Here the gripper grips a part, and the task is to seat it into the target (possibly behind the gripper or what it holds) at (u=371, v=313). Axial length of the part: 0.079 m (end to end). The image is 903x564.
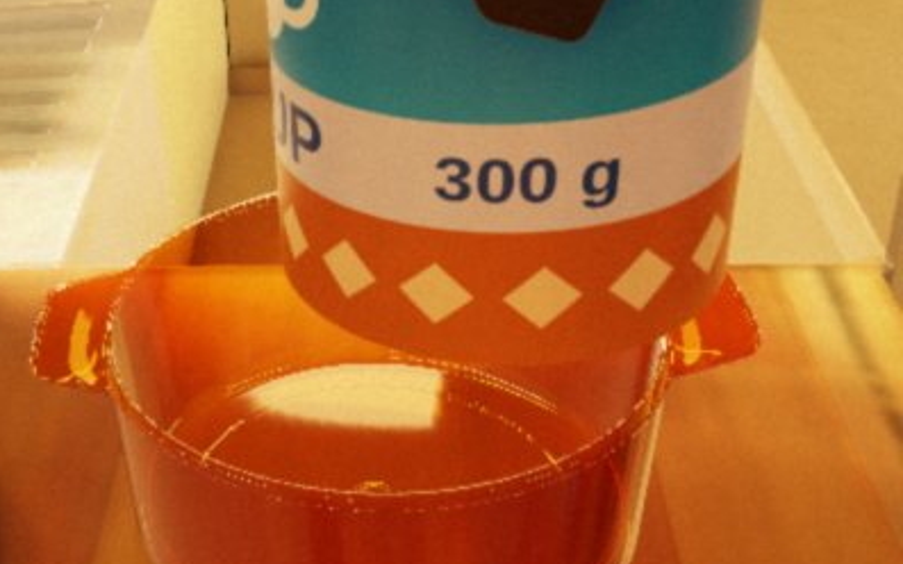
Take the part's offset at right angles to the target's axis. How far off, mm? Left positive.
-18 mm
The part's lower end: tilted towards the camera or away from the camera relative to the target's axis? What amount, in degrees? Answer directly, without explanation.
towards, 1°
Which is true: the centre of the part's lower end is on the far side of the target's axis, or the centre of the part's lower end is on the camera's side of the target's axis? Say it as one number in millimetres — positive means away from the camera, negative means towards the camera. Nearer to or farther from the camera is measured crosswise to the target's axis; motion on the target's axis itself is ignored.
15
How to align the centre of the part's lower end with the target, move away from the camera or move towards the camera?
towards
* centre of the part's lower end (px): (492, 246)
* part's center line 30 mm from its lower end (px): (499, 68)
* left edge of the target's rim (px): (113, 307)
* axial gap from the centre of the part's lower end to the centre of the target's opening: 3 mm
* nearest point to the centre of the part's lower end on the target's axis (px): (371, 299)
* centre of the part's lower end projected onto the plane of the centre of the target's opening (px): (492, 260)
